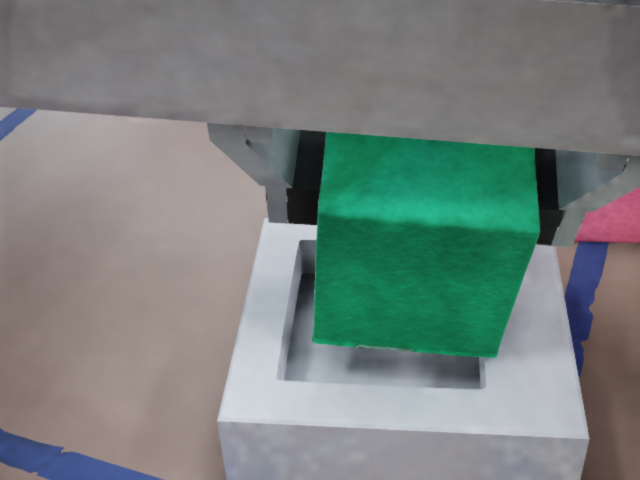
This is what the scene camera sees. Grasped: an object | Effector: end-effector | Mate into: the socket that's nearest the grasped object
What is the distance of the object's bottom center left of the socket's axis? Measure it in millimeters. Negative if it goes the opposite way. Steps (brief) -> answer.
Bottom at (406, 268), socket at (384, 307)
Gap along the axis ≈ 8.0 mm
Pushed straight in, it lands at (406, 291)
Its miss has a component of 21.8 px right
Scale that way ≈ 3.72 px/mm
Offset = 21.8 / 3.72 = 5.9 mm
Answer: -5.9
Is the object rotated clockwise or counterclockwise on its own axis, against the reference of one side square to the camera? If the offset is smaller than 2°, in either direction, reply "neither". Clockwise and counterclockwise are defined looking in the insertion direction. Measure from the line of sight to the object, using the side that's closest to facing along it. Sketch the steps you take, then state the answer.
Across its bottom, its midline runs from (319, 261) to (495, 275)
Square to the camera, that would run from (320, 257) to (495, 279)
So it's rolled about 4° counterclockwise
Answer: counterclockwise
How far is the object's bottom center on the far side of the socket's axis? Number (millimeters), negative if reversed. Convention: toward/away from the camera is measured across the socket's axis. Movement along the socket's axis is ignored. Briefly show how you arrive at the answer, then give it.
Bottom at (406, 268), socket at (384, 307)
Gap along the axis ≈ 8.0 mm
Pushed straight in, it lands at (406, 291)
Its miss has a component of 16.7 px away from the camera
Scale that way ≈ 2.49 px/mm
Offset = 16.7 / 2.49 = 6.7 mm
Answer: 6.7
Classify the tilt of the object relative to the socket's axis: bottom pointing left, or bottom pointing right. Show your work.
Bottom at (406, 268)
30 mm back along its center line: (416, 194)
If it were straight, that would be at (409, 175)
The difference has a component of 6.6 px right
At about 4.13 px/mm, that's 6.6 / 4.13 = 1.6 mm
Its rear end leans asin(1.6 / 30) = 3° that way, so its bottom points left
Answer: left
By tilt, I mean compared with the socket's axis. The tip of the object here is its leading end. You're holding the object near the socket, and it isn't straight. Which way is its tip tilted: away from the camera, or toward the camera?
away
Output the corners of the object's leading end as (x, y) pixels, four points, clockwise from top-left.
(328, 190), (492, 201), (498, 358), (309, 343)
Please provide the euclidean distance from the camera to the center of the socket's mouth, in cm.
24.3 cm
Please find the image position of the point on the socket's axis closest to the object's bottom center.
(384, 284)
